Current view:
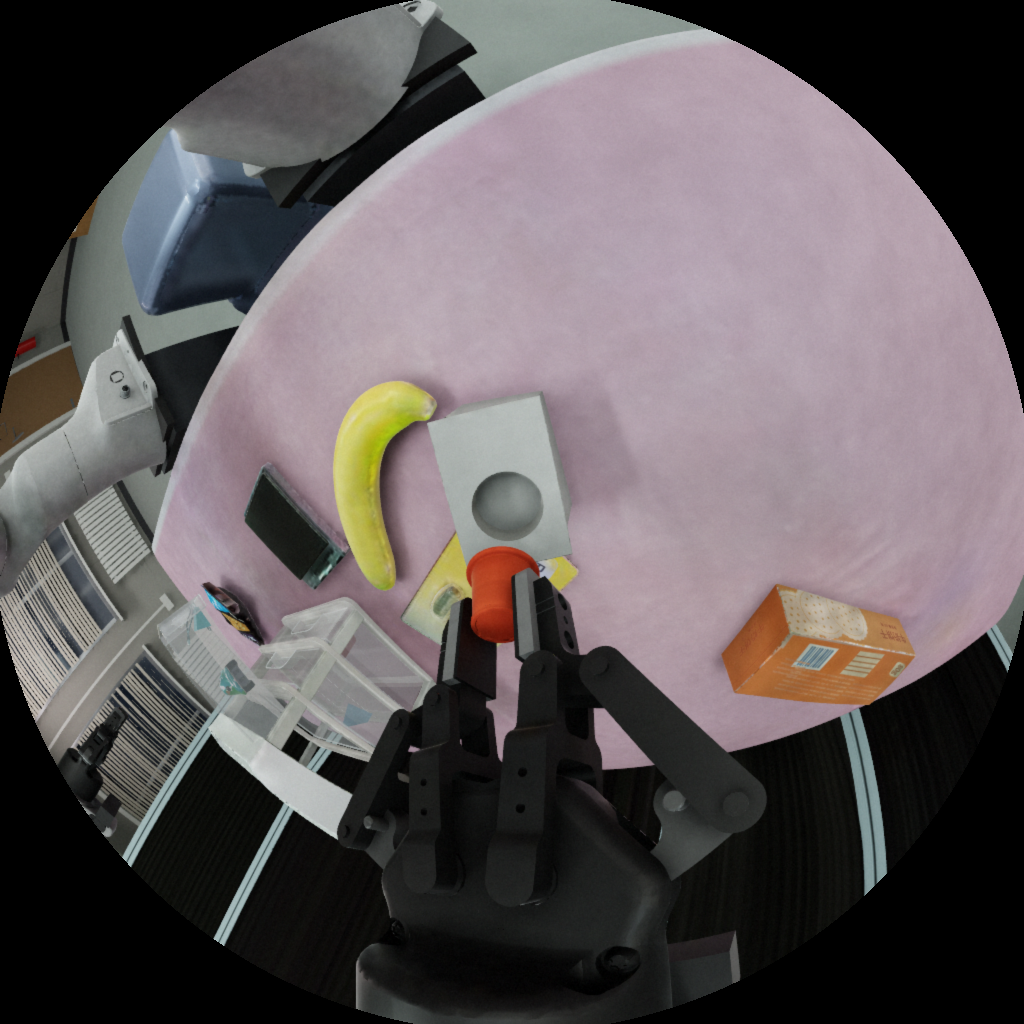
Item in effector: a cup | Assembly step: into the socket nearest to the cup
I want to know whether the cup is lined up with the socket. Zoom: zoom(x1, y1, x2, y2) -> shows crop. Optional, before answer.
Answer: zoom(350, 360, 630, 640)
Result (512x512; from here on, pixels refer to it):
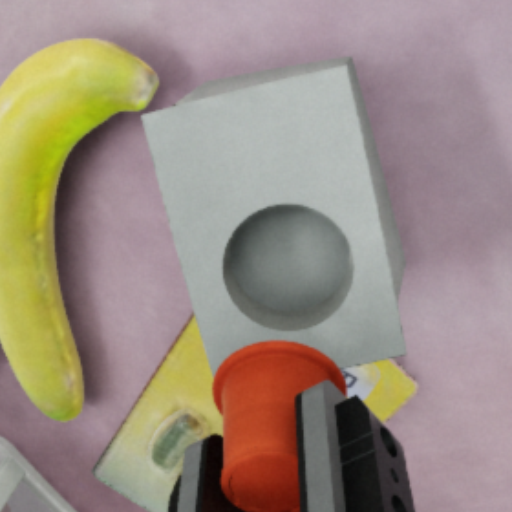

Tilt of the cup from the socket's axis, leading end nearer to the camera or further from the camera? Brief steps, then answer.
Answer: Leading end at (279, 390)
20 mm back along its center line: (275, 455)
If it were straight, that would be at (276, 432)
The difference has a component of 25.8 px further from the camera
At about 4.14 px/mm, that's 25.8 / 4.14 = 6.2 mm
Its back end leans asin(6.2 / 20) = 18° that way, so its leading end points nearer to the camera
Final answer: Nearer

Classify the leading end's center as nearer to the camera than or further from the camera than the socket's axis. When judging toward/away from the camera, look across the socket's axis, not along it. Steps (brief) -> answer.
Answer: Leading end at (279, 390), socket at (288, 269)
Gap along the axis ≈ 27.8 mm
Pushed straight in, it lands at (282, 346)
Its miss has a component of 77.6 px further from the camera
Scale that way ≈ 3.57 px/mm
Offset = 77.6 / 3.57 = 21.7 mm
Final answer: Further

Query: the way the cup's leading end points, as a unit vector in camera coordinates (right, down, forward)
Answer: [0.02, -0.56, 0.83]

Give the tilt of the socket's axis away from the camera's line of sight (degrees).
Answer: 15 degrees

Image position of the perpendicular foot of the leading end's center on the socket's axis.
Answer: (285, 301)

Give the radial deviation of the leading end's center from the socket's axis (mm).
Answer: 21.8 mm
